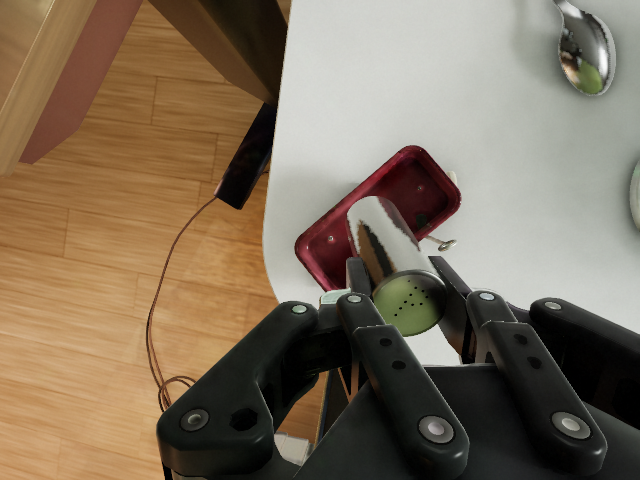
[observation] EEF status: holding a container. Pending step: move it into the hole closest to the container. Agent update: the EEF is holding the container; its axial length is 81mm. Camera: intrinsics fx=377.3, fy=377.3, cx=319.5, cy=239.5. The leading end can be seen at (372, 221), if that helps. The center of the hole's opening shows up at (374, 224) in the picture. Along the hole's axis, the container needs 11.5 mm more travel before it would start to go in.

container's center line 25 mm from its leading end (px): (380, 240)
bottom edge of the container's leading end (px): (370, 245)
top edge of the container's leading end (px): (374, 195)
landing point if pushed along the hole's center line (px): (372, 221)
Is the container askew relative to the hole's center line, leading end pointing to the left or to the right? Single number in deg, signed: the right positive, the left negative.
-11
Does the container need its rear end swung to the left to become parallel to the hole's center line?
yes
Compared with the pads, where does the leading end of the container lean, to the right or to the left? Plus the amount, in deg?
2° left
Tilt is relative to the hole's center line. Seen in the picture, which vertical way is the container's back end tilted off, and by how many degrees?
Down, 24°
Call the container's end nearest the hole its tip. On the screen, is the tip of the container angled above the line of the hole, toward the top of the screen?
Yes
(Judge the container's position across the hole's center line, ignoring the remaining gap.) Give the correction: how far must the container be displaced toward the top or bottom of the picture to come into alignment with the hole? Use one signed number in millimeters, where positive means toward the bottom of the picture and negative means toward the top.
+1.7 mm
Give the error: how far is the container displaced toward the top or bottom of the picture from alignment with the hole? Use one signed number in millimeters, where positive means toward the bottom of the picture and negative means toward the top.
-1.7 mm
